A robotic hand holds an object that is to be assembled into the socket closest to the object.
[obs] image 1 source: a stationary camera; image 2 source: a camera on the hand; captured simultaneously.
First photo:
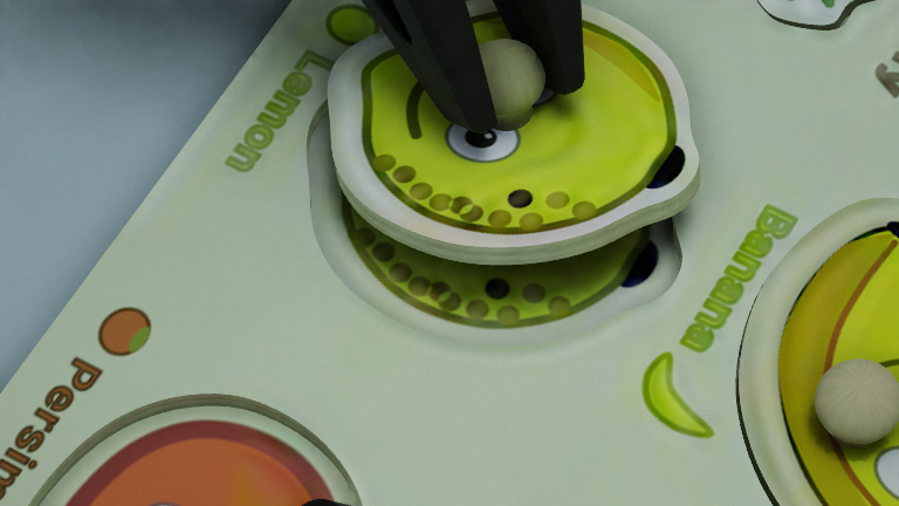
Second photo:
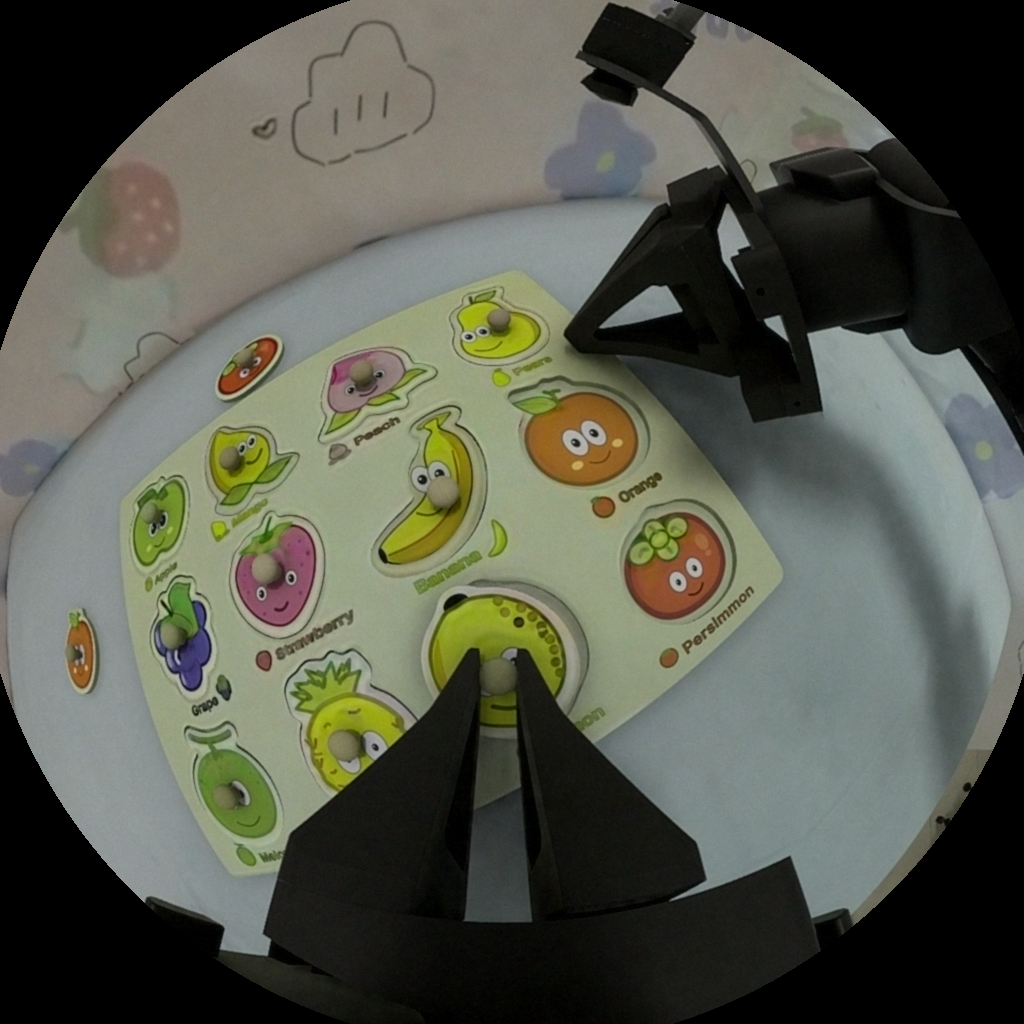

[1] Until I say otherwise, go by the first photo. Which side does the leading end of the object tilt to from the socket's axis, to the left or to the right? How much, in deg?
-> 6° right
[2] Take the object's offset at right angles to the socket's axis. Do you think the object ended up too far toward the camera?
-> No
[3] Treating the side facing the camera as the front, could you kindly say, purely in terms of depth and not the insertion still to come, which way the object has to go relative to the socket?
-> Toward the front
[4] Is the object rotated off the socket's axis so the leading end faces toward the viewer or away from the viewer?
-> Toward
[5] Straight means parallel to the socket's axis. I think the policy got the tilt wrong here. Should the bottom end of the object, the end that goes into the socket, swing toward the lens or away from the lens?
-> away
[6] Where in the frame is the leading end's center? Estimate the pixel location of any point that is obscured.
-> [511, 134]
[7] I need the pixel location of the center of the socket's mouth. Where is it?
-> [491, 194]
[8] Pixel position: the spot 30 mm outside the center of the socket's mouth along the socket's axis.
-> [490, 79]
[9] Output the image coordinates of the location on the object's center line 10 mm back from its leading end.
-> [504, 86]
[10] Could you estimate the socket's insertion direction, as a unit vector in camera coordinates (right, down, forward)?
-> [0.01, 0.51, 0.86]
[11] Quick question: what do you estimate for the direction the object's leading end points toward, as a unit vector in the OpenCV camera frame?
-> [0.12, 0.66, 0.75]
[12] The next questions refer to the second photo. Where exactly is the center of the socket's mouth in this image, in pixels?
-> [514, 654]
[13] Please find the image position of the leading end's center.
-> [499, 664]
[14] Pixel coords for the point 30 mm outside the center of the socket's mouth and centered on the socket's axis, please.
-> [516, 657]
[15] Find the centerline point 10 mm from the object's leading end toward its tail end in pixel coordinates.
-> [499, 673]
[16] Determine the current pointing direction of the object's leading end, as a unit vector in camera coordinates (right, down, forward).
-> [-0.01, 0.14, 0.99]
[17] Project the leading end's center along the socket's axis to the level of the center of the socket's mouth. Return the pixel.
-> [500, 663]
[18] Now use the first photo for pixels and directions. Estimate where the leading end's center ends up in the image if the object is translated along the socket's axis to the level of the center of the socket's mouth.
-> [511, 163]
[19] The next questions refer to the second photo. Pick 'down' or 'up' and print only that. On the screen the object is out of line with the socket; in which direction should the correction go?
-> up
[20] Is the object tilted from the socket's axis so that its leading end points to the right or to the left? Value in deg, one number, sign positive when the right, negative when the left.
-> 0
